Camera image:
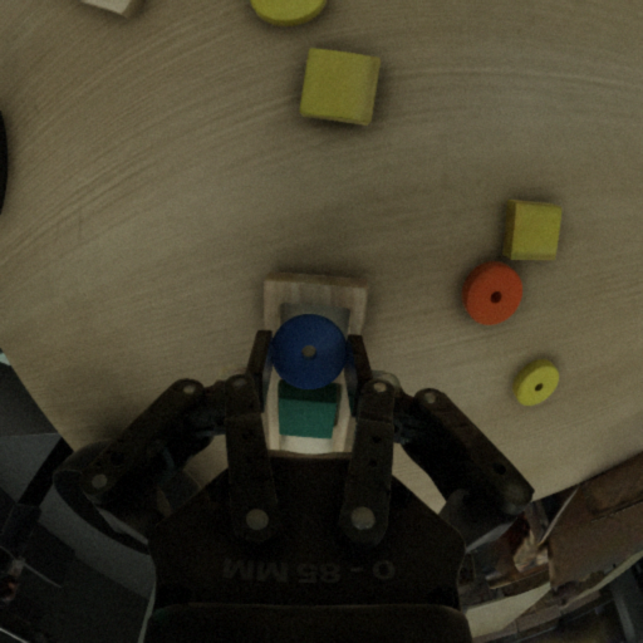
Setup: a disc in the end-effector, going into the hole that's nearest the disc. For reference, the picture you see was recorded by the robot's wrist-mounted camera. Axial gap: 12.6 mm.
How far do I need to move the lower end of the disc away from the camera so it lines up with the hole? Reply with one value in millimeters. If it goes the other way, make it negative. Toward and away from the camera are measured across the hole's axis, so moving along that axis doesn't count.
0
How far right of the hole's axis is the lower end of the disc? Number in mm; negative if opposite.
-2
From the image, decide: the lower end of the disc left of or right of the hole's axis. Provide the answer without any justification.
left
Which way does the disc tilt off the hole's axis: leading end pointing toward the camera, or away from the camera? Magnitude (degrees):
away, 24°
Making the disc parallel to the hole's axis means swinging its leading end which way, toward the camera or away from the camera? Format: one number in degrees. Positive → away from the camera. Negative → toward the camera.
-24
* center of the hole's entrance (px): (313, 337)
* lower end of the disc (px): (308, 349)
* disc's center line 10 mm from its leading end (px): (309, 352)
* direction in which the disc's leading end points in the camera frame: [-0.06, -0.09, 0.99]
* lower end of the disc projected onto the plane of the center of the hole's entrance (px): (310, 336)
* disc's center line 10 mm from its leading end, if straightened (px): (307, 360)
